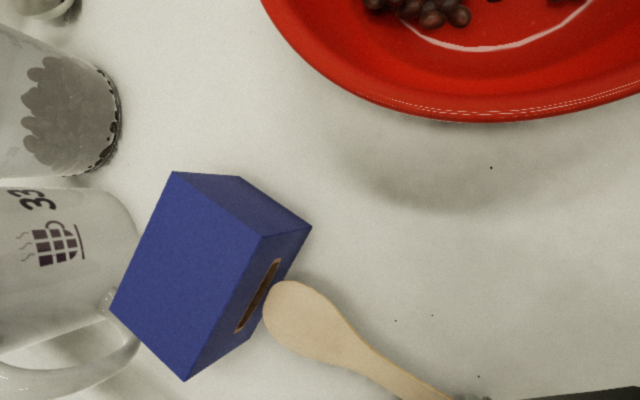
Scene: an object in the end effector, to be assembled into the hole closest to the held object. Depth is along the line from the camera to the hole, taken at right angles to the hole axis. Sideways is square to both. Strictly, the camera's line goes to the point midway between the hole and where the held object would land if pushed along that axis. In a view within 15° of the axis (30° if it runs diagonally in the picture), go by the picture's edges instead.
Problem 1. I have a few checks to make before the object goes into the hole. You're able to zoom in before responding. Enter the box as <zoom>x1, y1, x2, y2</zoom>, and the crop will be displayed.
<zoom>170, 70, 500, 400</zoom>
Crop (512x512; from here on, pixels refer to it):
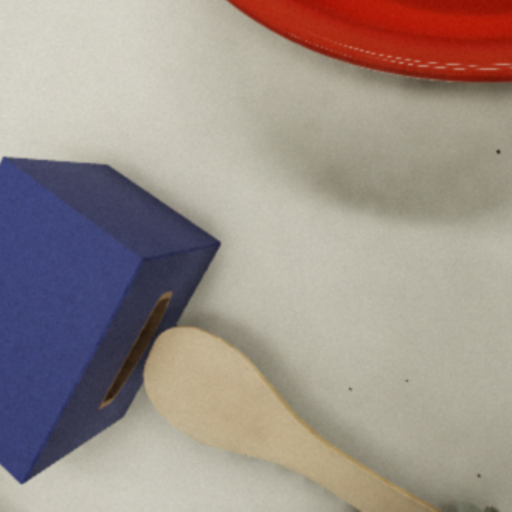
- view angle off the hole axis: 73 degrees
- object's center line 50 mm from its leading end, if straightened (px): (294, 465)
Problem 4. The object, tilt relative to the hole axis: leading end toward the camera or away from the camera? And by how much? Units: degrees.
away, 3 degrees
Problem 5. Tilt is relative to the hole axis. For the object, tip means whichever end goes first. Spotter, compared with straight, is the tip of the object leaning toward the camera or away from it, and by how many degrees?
Away from the camera, 3°
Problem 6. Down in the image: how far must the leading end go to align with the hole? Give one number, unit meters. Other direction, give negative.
0.0017
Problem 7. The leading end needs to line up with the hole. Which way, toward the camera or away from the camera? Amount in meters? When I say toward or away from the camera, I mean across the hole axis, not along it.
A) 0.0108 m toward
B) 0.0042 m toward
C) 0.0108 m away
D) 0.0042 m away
B
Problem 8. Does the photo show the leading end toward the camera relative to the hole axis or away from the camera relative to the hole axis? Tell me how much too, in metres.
away, 0.0042 m
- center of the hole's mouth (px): (138, 349)
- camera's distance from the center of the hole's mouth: 17.2 cm
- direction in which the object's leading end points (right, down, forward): [-0.84, -0.43, 0.33]
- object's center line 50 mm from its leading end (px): (303, 449)
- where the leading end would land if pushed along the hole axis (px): (145, 346)
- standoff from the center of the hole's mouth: 0.0020 m
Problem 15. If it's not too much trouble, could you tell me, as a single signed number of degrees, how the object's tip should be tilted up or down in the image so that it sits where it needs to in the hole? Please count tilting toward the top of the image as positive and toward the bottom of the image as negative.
+5°
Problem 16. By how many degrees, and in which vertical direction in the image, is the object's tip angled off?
5° down
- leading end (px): (150, 351)
